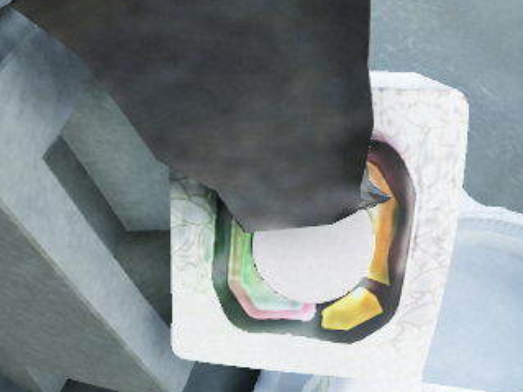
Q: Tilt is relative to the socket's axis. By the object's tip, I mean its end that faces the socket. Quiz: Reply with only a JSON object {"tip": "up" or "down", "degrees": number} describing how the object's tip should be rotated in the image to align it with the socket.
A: {"tip": "down", "degrees": 6}
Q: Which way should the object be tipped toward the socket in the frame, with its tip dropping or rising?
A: dropping
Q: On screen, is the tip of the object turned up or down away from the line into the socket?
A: up
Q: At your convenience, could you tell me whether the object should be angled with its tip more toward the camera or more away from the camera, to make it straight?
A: Away
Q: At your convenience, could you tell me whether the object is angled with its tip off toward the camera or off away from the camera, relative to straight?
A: Toward
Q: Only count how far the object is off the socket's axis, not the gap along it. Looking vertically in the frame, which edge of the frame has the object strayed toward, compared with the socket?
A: The bottom edge
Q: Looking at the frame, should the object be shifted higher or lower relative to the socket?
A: Higher
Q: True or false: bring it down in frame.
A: False
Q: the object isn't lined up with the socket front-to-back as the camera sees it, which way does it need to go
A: forward, toward the camera
